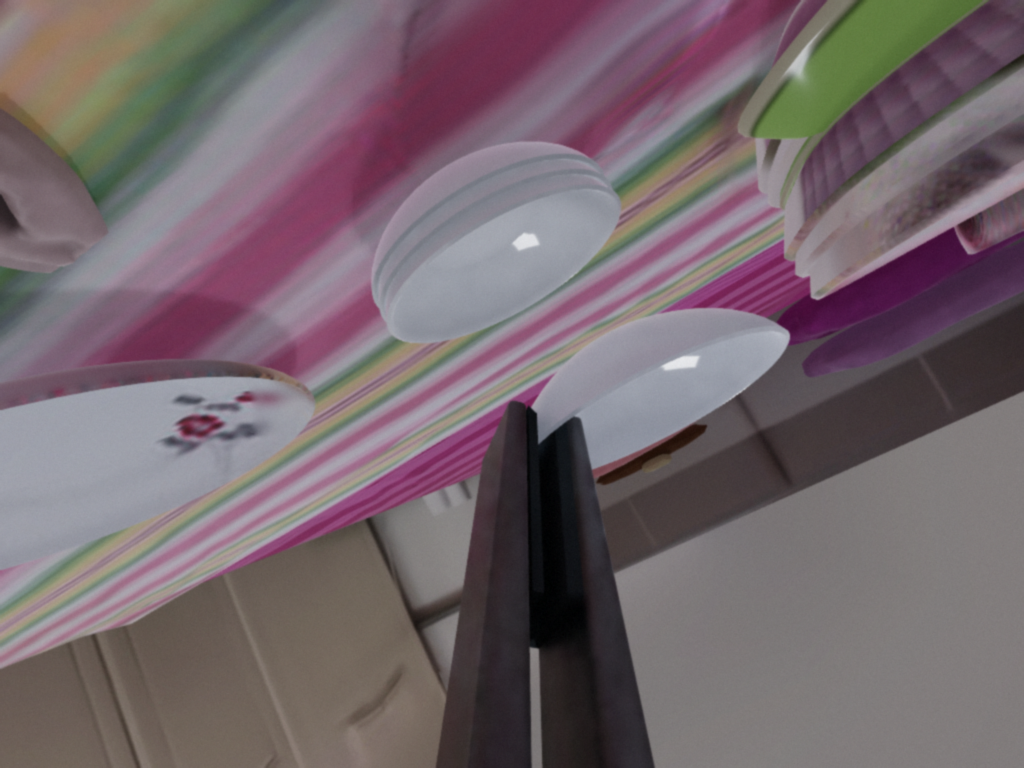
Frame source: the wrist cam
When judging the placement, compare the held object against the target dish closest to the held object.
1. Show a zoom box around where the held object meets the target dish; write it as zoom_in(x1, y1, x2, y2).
zoom_in(320, 0, 890, 570)
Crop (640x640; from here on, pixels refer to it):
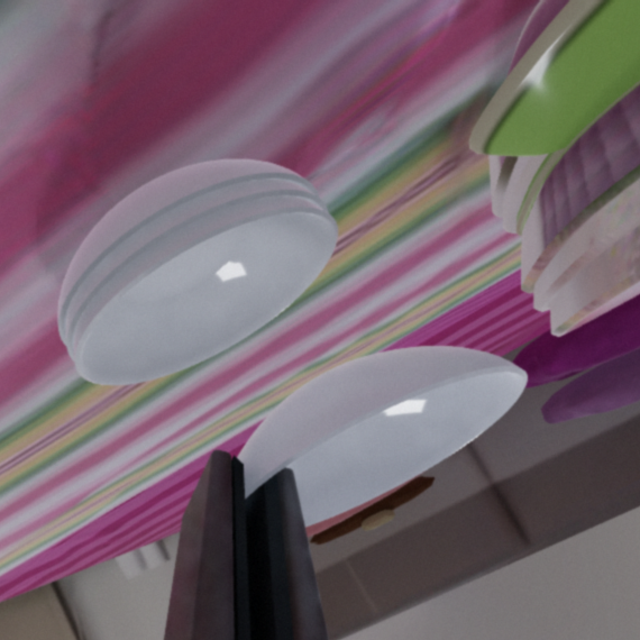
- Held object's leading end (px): [332, 402]
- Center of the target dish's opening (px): [210, 310]
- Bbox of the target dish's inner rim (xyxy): [82, 214, 331, 382]
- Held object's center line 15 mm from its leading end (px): [361, 452]
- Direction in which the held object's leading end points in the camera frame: [-0.39, -0.84, 0.38]
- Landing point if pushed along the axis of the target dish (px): [260, 277]
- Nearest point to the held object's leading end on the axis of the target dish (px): [278, 433]
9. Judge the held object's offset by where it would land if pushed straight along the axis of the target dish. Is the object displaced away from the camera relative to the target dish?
No
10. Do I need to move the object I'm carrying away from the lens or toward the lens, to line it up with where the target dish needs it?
I need to move it away from the lens.
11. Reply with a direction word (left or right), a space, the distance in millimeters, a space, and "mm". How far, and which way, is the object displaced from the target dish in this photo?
right 16.0 mm
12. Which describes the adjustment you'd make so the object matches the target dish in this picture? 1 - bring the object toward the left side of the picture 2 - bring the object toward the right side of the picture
1
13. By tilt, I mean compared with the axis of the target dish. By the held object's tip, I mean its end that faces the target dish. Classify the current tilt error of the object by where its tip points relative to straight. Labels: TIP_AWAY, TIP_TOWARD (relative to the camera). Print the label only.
TIP_AWAY
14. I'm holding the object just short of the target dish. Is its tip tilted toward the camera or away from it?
Away from the camera.
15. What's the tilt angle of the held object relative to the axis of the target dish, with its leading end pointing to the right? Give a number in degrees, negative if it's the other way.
1
